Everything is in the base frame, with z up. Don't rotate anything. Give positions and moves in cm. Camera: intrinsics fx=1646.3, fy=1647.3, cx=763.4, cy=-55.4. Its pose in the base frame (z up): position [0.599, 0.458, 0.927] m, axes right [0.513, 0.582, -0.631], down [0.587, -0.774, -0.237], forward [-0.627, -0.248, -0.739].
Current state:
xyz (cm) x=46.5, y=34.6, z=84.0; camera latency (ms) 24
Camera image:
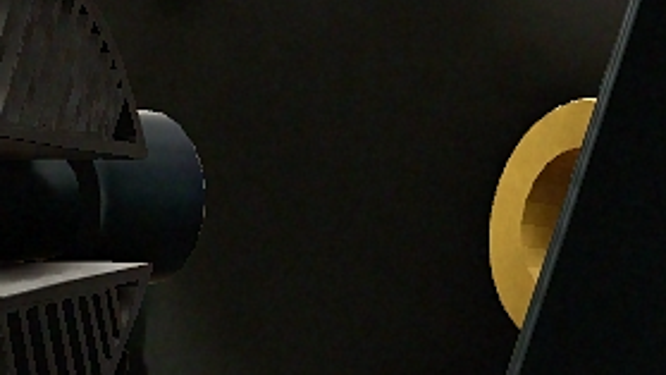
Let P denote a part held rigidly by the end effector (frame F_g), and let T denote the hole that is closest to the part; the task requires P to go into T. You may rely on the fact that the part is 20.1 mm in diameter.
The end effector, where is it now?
x=46.5, y=34.6, z=84.0
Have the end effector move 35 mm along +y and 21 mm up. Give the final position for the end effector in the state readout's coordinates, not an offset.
x=46.5, y=38.1, z=86.1
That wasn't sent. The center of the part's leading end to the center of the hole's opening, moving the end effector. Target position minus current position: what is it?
x=0.5, y=1.0, z=-5.9
